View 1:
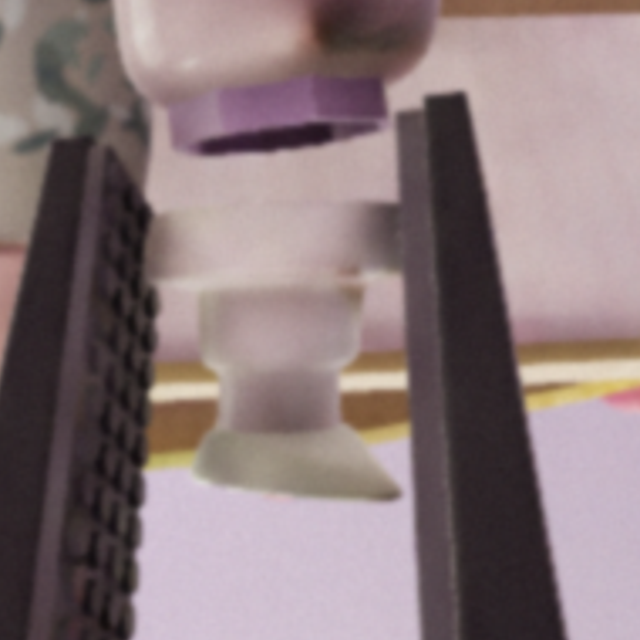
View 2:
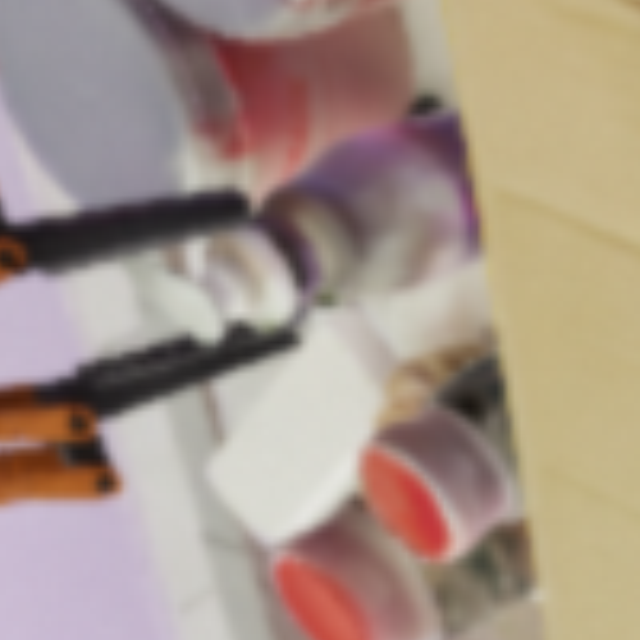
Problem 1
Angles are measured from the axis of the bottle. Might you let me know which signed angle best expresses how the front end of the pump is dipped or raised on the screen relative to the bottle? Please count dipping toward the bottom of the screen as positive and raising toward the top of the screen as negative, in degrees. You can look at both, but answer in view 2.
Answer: -3°

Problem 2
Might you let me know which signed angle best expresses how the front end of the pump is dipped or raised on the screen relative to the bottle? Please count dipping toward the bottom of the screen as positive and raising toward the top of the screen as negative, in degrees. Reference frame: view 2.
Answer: -3°

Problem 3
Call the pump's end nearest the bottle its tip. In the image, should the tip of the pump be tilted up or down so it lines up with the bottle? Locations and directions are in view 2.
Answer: down

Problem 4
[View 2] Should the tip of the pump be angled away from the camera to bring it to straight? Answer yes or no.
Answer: yes
